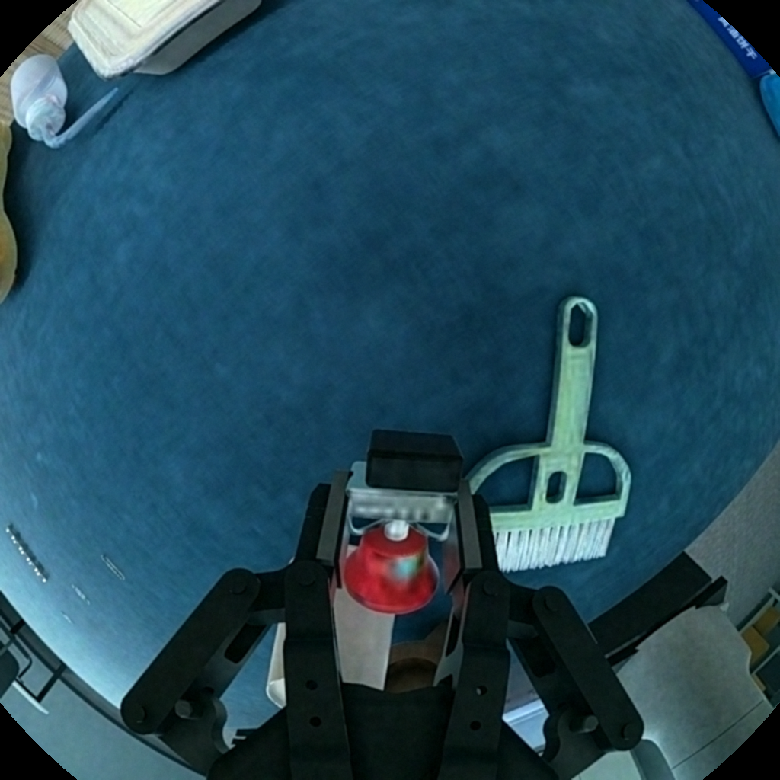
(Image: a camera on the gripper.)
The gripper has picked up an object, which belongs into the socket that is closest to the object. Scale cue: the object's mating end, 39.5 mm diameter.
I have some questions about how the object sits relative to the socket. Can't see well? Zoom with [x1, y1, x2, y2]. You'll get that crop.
[190, 400, 560, 770]
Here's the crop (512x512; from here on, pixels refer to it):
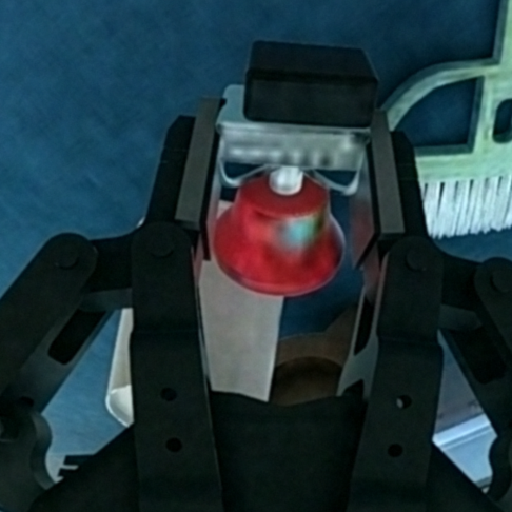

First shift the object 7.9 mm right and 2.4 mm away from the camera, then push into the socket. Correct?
No. That move goes the wrong way. Tilt the object's rear end 16 deg left and 5 deg away from the camera, pivoting on its leading end. Shift the object 7.9 mm left and 2.4 mm away from the camera. Then slide it straight in.

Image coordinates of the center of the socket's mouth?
(304, 393)

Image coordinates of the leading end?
(276, 251)

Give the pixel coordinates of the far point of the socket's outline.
(292, 359)

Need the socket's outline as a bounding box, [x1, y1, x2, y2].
[256, 356, 353, 432]

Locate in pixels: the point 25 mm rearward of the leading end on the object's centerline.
(284, 188)

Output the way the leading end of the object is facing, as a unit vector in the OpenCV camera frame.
[-0.09, 0.97, 0.23]

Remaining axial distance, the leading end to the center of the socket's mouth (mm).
94.0 mm

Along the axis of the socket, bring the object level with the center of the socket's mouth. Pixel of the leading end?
(324, 391)

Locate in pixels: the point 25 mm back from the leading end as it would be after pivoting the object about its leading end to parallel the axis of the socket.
(257, 188)

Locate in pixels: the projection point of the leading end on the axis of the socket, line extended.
(250, 253)
